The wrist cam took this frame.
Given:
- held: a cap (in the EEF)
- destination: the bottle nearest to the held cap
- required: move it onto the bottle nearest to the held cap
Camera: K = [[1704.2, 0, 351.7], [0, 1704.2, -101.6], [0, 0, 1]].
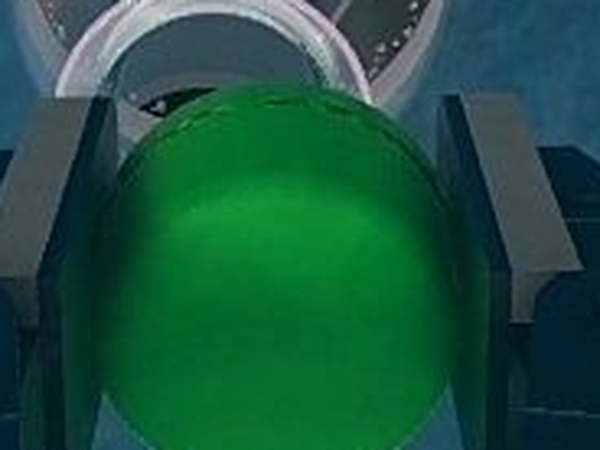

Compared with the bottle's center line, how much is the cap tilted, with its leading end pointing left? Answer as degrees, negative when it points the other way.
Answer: 1

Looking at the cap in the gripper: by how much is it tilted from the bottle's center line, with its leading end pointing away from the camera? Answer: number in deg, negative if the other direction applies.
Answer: -6

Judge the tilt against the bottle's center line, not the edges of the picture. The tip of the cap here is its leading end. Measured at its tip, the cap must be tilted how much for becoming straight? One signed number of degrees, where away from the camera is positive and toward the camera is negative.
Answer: +6°
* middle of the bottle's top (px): [206, 196]
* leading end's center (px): [276, 235]
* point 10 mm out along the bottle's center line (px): [201, 244]
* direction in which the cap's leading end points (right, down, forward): [-0.05, -0.34, 0.94]
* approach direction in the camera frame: [-0.04, -0.25, 0.97]
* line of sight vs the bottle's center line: 24°
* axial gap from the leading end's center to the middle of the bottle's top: 0.85 cm
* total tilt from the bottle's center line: 6°
